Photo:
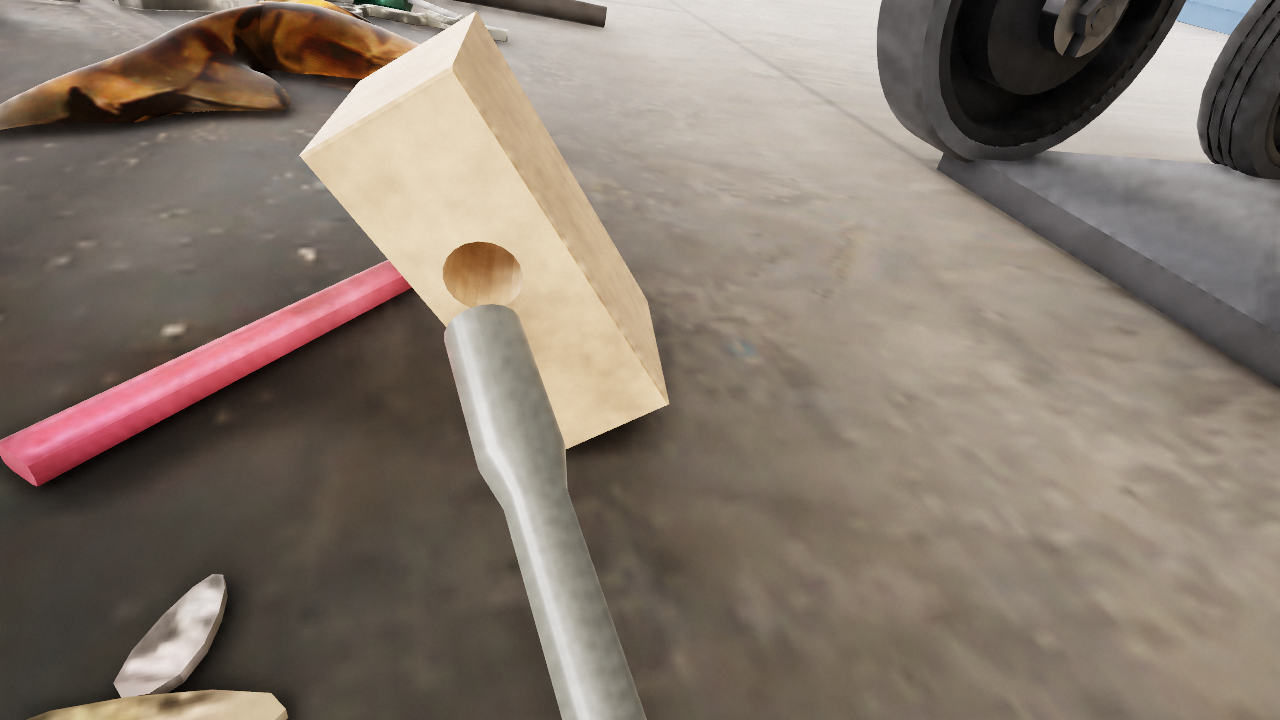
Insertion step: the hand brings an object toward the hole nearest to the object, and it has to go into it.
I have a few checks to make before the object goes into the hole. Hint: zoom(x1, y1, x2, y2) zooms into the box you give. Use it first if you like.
zoom(230, 230, 650, 650)
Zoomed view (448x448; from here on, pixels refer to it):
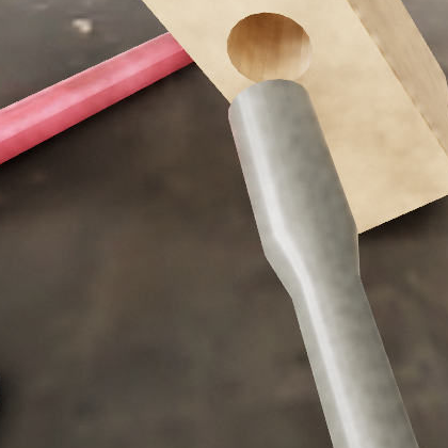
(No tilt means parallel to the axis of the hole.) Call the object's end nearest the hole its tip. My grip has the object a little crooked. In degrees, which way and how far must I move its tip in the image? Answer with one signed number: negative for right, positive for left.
-19°
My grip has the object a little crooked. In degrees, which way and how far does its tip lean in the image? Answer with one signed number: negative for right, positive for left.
19°
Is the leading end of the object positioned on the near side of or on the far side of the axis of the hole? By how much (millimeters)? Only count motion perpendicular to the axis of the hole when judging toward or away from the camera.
near side, 2.2 mm
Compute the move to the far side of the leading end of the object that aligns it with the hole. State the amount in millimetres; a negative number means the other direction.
2.2
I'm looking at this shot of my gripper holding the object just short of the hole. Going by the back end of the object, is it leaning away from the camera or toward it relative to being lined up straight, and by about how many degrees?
Away from the camera, 11°
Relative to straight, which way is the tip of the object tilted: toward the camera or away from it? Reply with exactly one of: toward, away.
toward
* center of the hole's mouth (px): (270,50)
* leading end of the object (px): (270,108)
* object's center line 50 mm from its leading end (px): (354,377)
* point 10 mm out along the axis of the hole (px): (265,76)
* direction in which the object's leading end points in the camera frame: [-0.36, -0.75, 0.56]
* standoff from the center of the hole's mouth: 23.2 mm
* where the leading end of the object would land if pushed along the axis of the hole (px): (279,41)
